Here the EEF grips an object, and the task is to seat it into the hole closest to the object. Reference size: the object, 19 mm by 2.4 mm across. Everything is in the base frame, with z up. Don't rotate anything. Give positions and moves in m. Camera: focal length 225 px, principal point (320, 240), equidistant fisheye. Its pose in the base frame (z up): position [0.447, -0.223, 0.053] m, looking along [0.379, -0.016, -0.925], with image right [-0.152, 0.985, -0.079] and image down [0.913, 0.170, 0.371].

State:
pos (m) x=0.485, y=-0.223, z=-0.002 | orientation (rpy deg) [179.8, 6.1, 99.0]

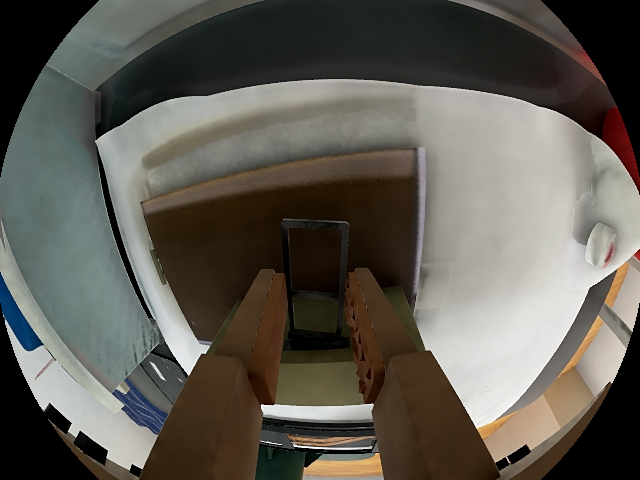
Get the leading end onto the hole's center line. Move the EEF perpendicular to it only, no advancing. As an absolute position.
x=0.485, y=-0.223, z=-0.002
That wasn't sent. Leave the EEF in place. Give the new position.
x=0.485, y=-0.223, z=-0.002
